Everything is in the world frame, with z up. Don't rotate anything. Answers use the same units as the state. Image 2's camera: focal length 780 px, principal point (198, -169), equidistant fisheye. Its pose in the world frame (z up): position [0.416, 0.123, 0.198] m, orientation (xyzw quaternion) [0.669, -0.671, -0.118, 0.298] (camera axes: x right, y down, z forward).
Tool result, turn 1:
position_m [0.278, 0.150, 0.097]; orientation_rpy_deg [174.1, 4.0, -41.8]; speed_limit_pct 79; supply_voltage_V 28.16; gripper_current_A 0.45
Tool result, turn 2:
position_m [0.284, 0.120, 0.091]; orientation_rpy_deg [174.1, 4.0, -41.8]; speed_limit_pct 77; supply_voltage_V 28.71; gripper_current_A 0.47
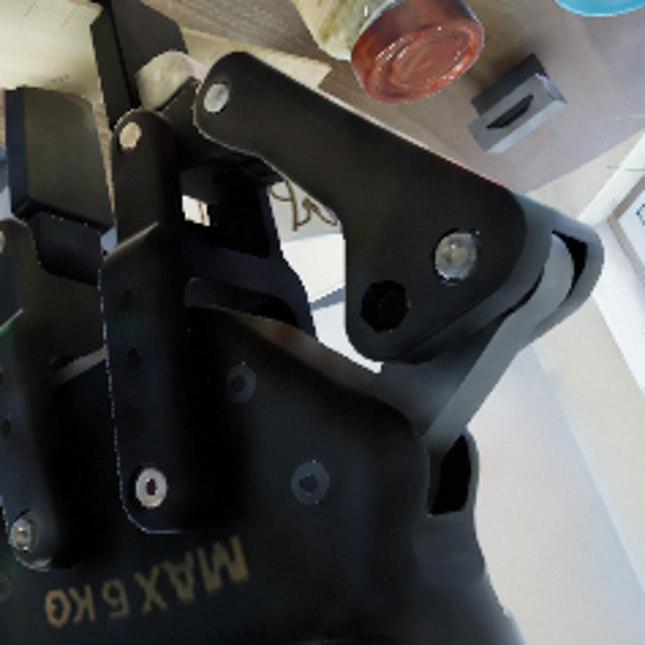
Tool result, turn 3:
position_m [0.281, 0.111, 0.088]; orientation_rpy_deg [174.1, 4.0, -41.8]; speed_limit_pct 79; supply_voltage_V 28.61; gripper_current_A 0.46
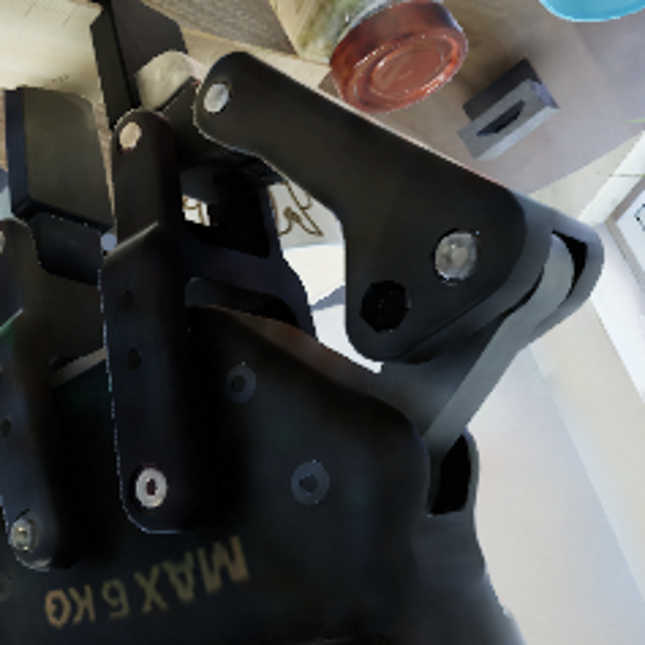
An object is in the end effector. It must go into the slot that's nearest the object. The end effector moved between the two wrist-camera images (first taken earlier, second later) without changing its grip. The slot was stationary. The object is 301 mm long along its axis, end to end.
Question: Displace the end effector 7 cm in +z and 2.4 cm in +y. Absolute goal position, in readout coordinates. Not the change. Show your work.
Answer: Now at [0.281, 0.111, 0.088]
Move by [0.000, 0.024, 0.070]
x: 0.281 + 0.000 = 0.281
y: 0.111 + 0.024 = 0.135
z: 0.088 + 0.070 = 0.158
Answer: [0.281, 0.135, 0.158]
